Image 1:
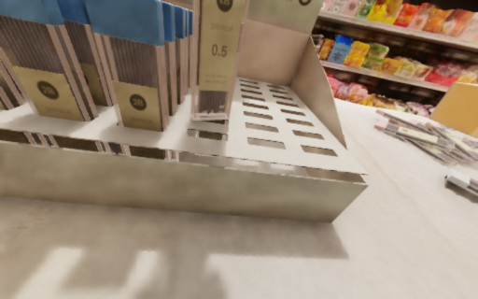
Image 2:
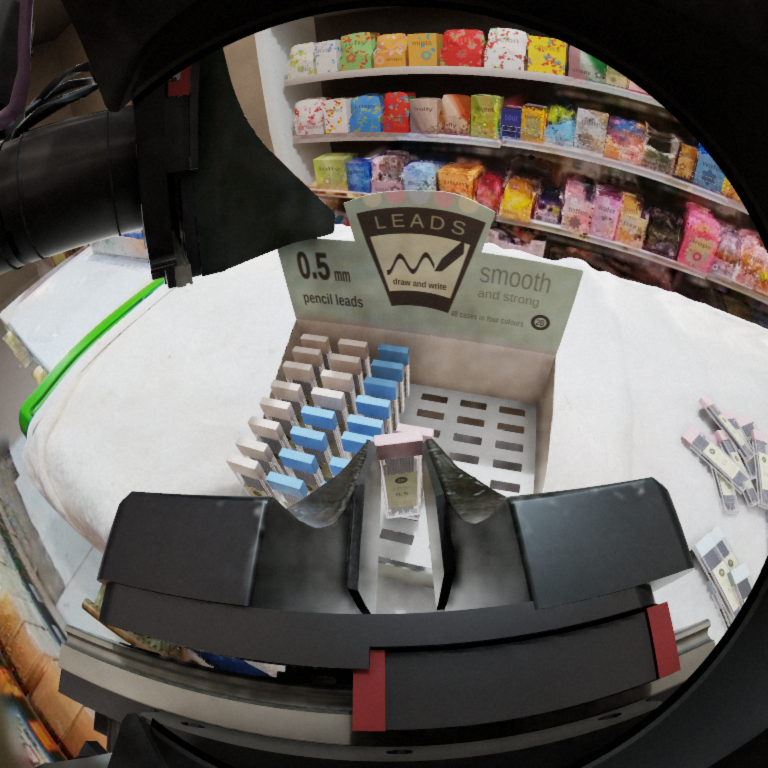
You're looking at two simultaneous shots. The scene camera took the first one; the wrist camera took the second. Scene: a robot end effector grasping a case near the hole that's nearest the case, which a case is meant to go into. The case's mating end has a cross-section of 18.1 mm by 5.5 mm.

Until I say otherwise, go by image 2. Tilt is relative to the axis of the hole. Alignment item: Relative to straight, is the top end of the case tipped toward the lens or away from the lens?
The top end is tipped 1.6° toward the lens.
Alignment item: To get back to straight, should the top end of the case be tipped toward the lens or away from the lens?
The top end should be tipped 1.6° away from the lens.
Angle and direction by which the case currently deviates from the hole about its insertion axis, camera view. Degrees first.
21.4° counterclockwise
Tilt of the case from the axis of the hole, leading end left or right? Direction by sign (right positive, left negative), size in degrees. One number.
+0.3
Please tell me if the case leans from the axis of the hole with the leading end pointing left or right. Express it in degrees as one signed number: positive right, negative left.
+0.3
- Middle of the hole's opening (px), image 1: [211, 119]
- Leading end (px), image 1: [210, 117]
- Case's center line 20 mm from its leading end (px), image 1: [214, 74]
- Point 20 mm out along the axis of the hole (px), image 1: [215, 77]
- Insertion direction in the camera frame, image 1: [-0.19, 0.78, 0.59]
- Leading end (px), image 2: [402, 512]
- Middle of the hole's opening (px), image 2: [403, 513]
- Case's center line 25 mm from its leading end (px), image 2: [401, 493]
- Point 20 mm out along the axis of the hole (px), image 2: [402, 497]
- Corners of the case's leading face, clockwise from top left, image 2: [385, 510], [418, 506], [420, 515], [386, 519]
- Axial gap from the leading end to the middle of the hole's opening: 1.1 mm
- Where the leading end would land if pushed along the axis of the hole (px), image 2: [402, 513]
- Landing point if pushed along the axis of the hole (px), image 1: [210, 119]
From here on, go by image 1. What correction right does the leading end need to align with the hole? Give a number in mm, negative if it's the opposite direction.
+0.4
